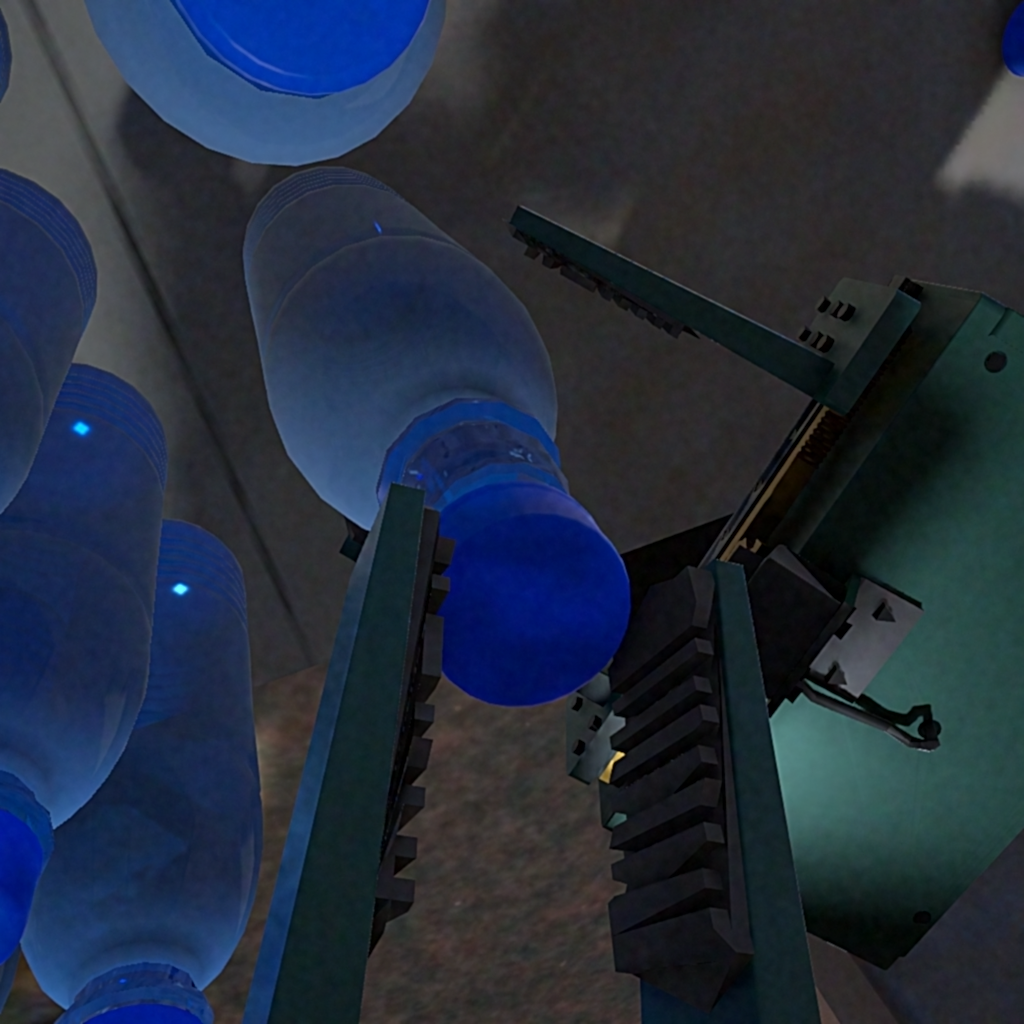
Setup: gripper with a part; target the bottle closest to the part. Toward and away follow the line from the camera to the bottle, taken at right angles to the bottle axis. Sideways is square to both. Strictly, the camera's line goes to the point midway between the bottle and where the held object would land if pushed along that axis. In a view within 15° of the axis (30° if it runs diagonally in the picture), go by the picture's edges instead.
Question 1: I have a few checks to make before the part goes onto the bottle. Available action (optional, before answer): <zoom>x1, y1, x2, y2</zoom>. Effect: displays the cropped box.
<zoom>360, 410, 670, 720</zoom>
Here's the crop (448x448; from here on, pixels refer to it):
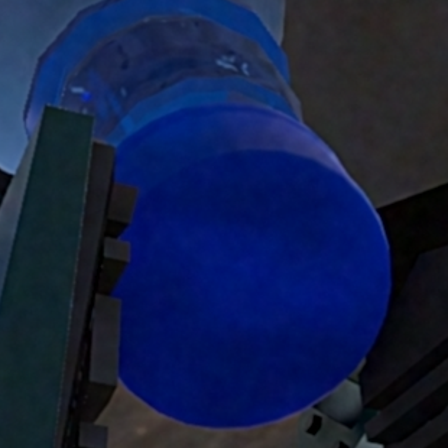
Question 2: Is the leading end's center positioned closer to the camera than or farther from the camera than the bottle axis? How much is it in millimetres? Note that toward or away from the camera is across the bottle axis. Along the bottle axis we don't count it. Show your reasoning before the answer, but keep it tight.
Leading end at [215, 239], bottle at [203, 181]
Gap along the axis ≈ 6.9 mm
Pushed straight on, it lands at [195, 205]
Its miss has a component of 16.5 px farther from the camera
Scale that way ≈ 7.91 px/mm
Offset = 16.5 / 7.91 = 2.1 mm
Answer: farther, 2.1 mm
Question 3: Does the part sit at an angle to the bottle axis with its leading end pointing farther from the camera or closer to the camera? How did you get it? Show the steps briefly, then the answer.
If it were straight, the part would be seen about 37° from end-on
It's seen about 29° from end-on
Its back end leans 37 - 29 = 8° closer to the camera, so its leading end points farther from the camera
Answer: farther
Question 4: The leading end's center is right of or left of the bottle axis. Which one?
left
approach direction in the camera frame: [-0.30, -0.46, 0.84]
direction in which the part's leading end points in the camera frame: [-0.24, -0.35, 0.91]
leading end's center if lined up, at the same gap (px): [223, 215]
